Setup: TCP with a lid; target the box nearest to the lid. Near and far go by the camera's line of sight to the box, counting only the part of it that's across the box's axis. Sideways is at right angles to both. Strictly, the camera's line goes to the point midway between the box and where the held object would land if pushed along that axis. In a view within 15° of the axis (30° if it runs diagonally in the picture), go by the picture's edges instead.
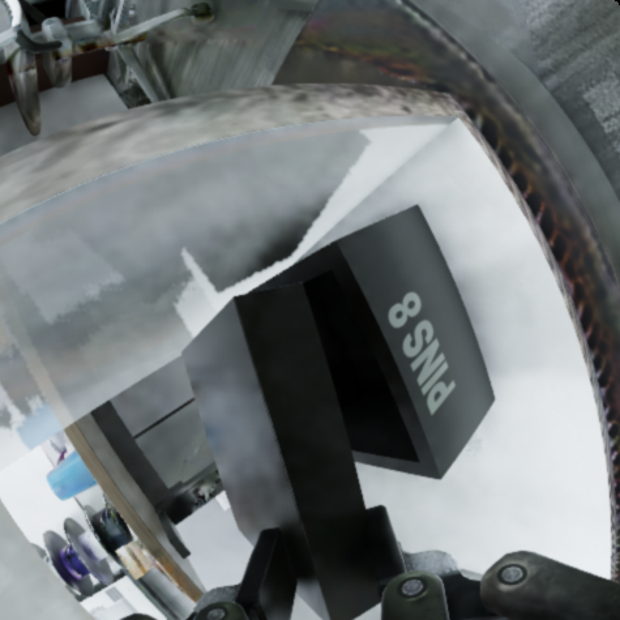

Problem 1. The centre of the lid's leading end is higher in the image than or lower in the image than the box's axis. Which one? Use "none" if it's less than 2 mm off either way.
lower
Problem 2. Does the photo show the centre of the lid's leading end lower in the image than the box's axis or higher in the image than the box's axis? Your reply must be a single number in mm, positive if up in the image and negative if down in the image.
-11.3
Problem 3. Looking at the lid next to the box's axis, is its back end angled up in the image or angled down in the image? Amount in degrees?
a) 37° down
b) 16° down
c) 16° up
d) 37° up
c
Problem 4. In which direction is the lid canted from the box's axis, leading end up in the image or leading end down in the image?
down
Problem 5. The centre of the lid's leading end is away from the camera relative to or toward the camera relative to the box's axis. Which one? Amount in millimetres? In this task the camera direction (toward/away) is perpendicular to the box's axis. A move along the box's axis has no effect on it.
toward, 7.5 mm
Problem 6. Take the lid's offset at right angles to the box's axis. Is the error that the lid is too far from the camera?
No
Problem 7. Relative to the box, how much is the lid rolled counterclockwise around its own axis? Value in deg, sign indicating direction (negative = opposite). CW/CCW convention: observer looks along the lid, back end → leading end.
3
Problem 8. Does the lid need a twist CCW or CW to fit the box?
It needs a 3° twist CW.
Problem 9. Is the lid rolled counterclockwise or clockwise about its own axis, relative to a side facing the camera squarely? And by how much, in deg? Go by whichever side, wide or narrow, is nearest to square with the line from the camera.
clockwise, 15°
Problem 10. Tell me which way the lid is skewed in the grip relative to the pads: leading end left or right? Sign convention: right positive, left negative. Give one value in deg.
57
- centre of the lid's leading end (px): (280,444)
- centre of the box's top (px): (319,380)
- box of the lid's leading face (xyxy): [214, 281, 385, 600]
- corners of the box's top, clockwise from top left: (226,307), (334,240), (441,480), (308,451)
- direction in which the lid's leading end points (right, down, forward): [0.90, -0.27, 0.35]
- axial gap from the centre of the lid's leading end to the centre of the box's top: 36.0 mm
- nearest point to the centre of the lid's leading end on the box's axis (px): (258,426)
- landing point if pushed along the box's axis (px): (341,394)
